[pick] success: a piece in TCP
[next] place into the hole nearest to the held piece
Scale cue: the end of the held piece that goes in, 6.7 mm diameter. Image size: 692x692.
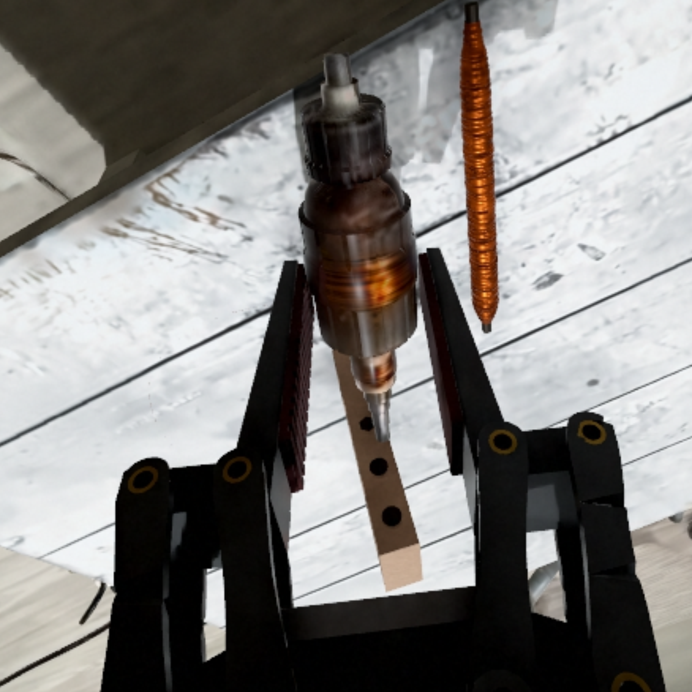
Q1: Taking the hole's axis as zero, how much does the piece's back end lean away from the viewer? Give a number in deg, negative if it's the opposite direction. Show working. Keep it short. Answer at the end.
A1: Leading end at (383, 437)
50 mm back along its center line: (371, 342)
If it were straight, that would be at (371, 353)
The difference has a component of 11.6 px away from the viewer
At about 2.22 px/mm, that's 11.6 / 2.22 = 5.2 mm
Its back end leans asin(5.2 / 50) = 6° that way, so its leading end points toward the viewer
=> +6

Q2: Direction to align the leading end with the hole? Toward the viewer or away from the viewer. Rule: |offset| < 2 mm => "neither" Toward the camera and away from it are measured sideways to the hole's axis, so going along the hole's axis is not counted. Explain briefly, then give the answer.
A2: Leading end at (383, 437), hole at (378, 466)
Gap along the axis ≈ 14.4 mm
Pushed straight in, it lands at (385, 457)
Its miss has a component of 7.9 px away from the viewer
Scale that way ≈ 2.29 px/mm
Offset = 7.9 / 2.29 = 3.4 mm
=> toward

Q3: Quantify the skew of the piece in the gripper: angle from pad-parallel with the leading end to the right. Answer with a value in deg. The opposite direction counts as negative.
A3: +1
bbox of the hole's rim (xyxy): [369, 457, 388, 475]
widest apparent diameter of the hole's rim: 19 px
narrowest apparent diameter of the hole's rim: 17 px
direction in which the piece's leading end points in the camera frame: [0.07, 0.86, 0.50]
